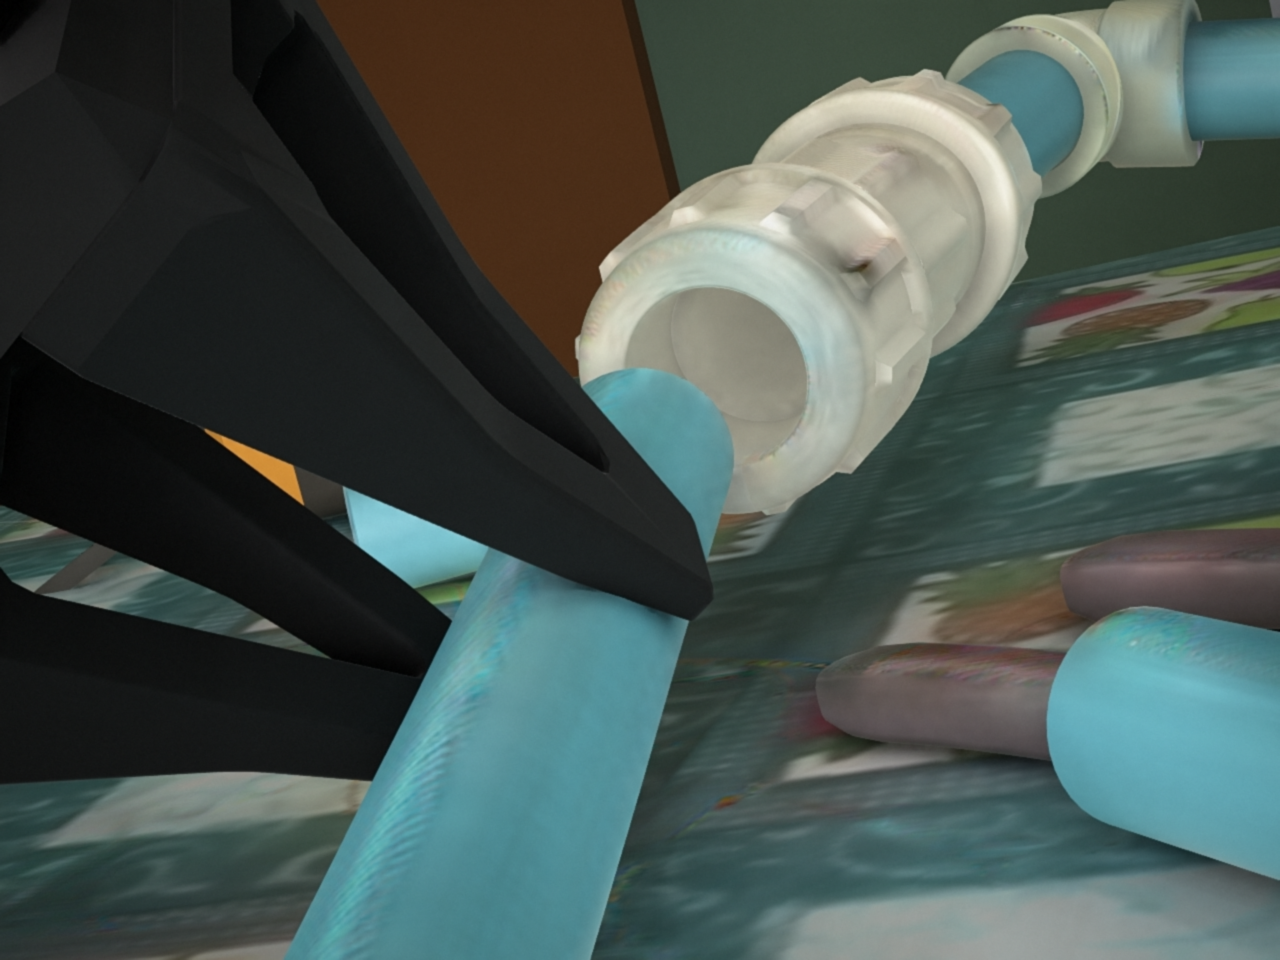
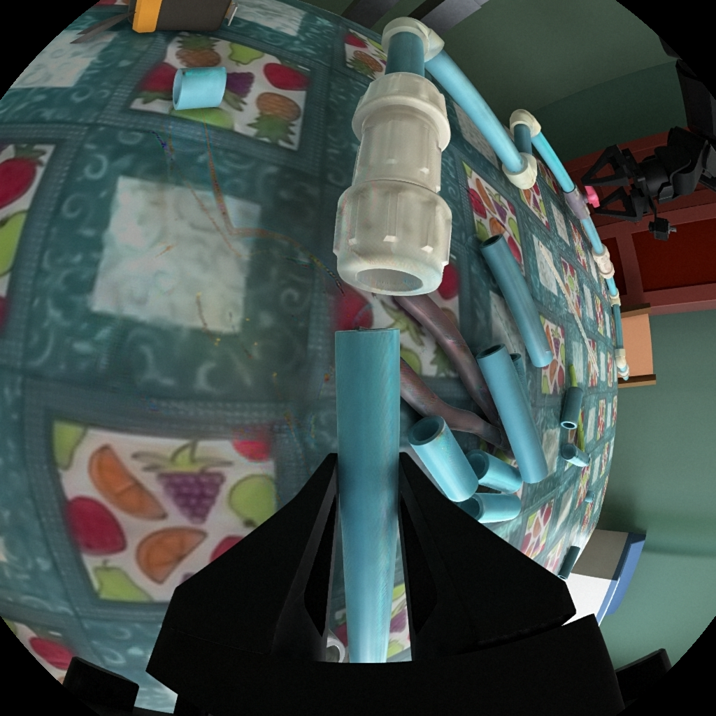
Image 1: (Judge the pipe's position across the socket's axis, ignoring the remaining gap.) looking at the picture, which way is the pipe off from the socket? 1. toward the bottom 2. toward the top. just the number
1
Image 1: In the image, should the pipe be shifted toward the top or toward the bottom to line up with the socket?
Toward the top
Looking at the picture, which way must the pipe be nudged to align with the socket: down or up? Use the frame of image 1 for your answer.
Up
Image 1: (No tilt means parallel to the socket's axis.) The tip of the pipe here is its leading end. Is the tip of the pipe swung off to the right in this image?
No.
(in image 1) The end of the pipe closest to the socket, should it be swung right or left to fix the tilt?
It should be swung right.
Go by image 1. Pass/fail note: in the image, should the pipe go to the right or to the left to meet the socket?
To the right
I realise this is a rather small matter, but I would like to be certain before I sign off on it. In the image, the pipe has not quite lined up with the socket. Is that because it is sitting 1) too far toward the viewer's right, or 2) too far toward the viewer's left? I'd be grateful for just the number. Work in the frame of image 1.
2
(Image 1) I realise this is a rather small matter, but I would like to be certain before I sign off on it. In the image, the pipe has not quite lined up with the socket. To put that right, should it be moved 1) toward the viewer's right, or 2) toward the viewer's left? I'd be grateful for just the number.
1
